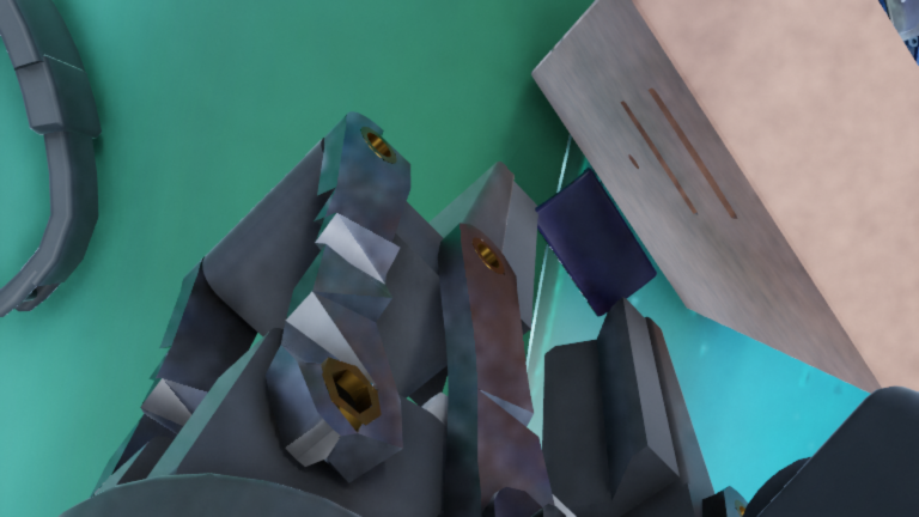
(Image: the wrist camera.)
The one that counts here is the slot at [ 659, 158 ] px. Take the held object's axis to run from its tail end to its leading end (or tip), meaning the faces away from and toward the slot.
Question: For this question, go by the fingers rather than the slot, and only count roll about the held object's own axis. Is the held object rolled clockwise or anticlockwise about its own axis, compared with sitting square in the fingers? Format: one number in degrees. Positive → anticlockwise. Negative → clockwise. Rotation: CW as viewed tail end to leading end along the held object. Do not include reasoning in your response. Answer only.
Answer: -8
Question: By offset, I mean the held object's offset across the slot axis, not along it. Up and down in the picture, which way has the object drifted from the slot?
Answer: Down
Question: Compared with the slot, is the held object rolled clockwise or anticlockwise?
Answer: Clockwise
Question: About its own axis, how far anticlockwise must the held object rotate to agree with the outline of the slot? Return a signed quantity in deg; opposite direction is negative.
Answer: 15
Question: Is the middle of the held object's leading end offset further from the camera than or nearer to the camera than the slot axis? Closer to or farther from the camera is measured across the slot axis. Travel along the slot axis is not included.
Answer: Nearer
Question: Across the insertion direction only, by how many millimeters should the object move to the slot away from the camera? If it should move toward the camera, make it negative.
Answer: +8.1 mm
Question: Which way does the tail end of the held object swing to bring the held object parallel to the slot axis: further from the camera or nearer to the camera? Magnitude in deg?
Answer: 0°
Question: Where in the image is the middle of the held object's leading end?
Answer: [625, 222]
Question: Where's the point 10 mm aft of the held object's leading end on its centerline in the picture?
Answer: [585, 251]
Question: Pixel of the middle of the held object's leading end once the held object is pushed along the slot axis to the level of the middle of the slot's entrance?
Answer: [687, 179]
